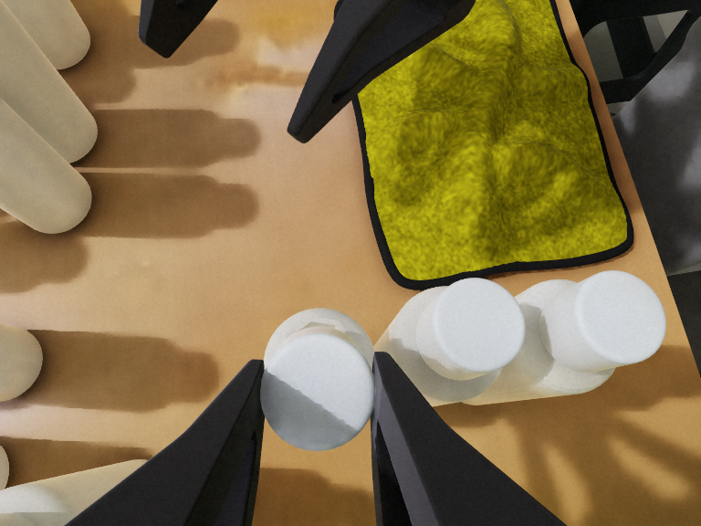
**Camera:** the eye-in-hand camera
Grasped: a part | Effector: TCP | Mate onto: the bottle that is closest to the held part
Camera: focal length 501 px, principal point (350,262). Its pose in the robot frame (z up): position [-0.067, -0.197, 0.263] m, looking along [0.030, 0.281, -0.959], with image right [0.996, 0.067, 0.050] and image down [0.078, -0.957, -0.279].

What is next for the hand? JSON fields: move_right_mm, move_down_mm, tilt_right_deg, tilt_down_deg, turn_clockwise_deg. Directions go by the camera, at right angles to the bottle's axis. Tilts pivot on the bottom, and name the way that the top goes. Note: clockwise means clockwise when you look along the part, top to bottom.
{"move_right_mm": -0.2, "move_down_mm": -6.2, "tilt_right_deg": 0, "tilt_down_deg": -13, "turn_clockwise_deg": 0}
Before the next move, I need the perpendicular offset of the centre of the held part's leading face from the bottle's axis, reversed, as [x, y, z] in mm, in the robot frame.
[-0.6, 6.2, 0.0]
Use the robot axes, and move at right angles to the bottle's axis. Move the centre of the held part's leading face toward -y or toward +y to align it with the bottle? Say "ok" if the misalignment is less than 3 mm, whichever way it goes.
+y
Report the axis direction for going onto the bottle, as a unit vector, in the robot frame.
[0.00, 0.00, -1.00]
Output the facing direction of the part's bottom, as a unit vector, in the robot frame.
[-0.02, 0.22, -0.98]
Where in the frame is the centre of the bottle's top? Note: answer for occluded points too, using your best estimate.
(318,352)
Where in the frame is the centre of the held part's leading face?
(319,375)
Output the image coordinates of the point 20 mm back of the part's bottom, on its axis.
(318,390)
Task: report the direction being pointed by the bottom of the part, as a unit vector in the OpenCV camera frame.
[-0.05, 0.06, 1.00]
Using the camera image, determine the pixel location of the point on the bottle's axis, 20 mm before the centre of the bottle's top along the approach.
(317,343)
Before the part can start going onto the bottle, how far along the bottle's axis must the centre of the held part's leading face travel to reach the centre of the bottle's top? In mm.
Hard to tell when looking along the axis: roughly 0 to 15 mm. A side view would settle it.
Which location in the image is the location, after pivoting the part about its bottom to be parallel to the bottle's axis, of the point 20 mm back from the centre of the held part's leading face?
(318,369)
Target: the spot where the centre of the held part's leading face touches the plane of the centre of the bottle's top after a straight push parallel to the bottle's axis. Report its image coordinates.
(319,376)
